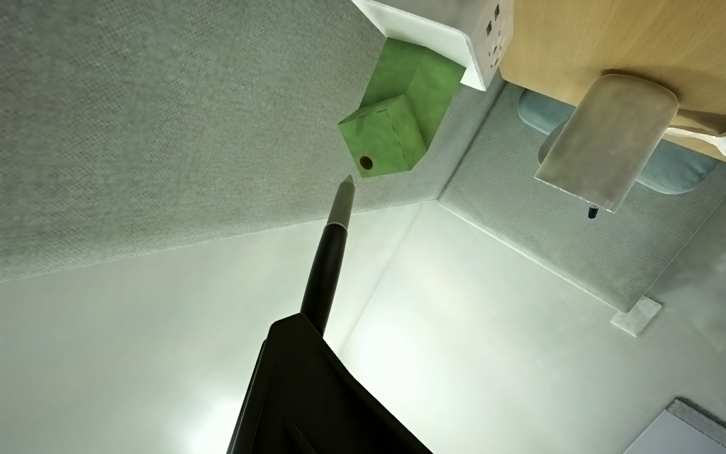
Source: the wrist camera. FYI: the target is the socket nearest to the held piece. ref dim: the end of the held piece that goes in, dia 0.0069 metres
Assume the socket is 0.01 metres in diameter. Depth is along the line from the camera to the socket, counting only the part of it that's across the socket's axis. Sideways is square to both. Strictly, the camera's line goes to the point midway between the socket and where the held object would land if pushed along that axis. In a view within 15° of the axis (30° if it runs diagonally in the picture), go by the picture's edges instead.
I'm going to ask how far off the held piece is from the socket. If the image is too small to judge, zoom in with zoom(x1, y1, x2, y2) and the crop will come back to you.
zoom(310, 110, 410, 210)
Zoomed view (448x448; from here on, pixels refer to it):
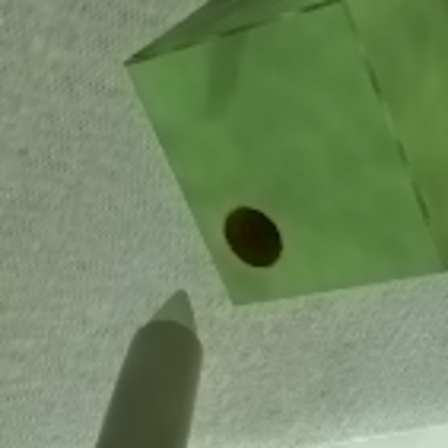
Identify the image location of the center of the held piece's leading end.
(181, 295)
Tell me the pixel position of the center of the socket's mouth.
(252, 237)
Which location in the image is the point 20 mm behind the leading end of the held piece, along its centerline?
(165, 357)
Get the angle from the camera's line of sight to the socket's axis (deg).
42.6
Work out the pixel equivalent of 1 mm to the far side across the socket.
4.9
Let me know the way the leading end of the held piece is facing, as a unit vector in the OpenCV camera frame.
[0.08, -0.53, 0.84]
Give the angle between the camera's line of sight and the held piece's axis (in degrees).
25.4
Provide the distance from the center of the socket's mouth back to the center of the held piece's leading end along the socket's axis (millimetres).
17
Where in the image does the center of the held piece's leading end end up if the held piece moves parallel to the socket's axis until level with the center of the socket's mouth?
(239, 242)
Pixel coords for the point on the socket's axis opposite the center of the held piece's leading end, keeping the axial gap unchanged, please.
(194, 291)
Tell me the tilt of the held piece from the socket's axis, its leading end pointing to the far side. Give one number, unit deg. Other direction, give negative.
+24.0
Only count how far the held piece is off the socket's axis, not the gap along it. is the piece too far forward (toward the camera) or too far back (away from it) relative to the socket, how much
too far back, 3 mm
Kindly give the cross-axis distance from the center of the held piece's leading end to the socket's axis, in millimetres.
3
